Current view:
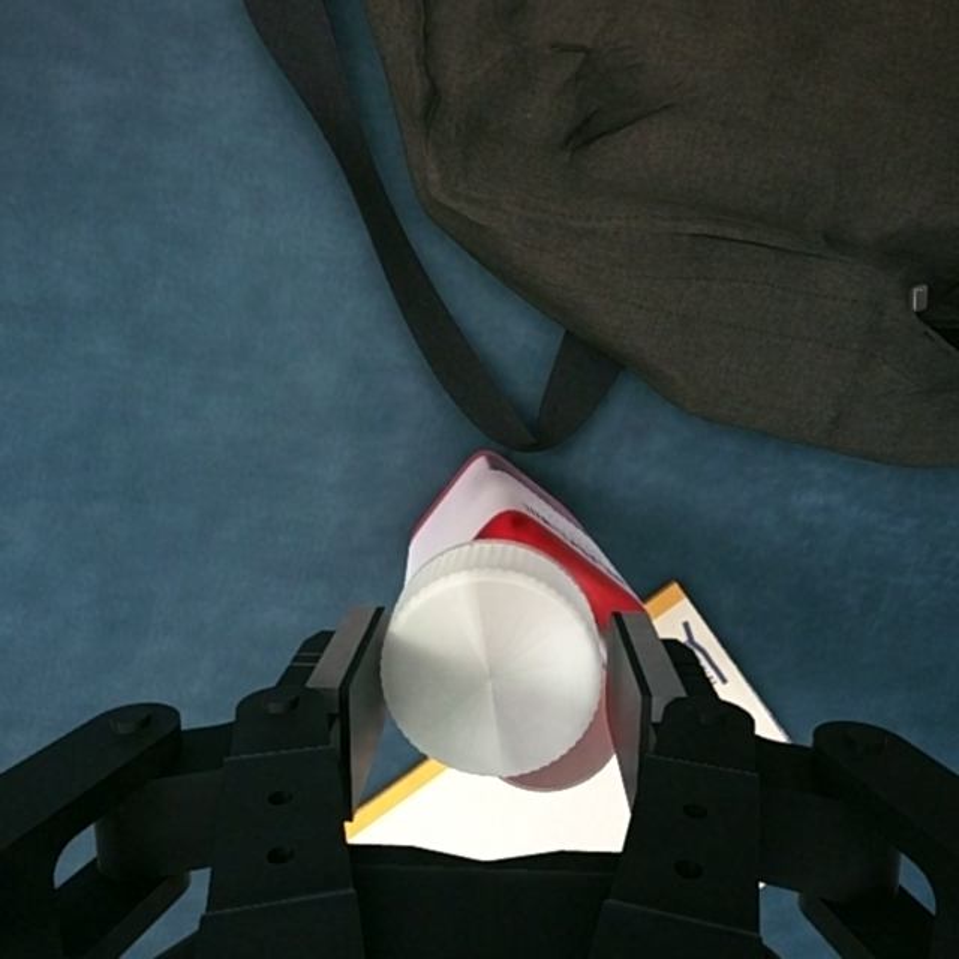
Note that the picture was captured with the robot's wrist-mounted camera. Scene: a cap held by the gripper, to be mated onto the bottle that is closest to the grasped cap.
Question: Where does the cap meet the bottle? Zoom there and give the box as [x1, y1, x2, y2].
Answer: [170, 340, 700, 870]
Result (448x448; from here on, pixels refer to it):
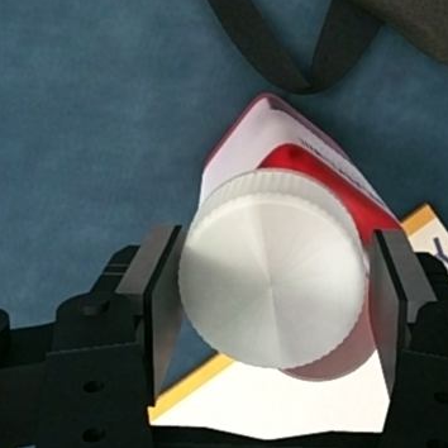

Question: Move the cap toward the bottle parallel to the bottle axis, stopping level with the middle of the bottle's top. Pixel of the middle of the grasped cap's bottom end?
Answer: x=272, y=242

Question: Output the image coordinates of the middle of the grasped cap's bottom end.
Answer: x=274, y=251

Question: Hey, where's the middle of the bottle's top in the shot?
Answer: x=319, y=319

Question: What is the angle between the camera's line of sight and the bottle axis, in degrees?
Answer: 27°

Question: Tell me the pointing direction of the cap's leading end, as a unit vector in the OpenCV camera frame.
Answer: [0.04, -0.20, 0.98]

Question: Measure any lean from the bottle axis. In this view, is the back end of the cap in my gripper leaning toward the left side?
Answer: Yes

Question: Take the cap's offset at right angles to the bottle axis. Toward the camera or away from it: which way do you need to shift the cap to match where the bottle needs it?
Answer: Away

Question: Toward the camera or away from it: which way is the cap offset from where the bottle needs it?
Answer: Toward

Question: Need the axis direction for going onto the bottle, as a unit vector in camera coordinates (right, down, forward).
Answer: [-0.06, -0.16, 0.99]

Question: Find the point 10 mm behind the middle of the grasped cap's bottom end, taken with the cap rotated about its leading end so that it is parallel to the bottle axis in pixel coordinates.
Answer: x=277, y=266

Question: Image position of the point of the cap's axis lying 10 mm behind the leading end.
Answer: x=273, y=268

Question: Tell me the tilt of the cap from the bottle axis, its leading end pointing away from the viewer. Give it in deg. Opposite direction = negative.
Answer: -1
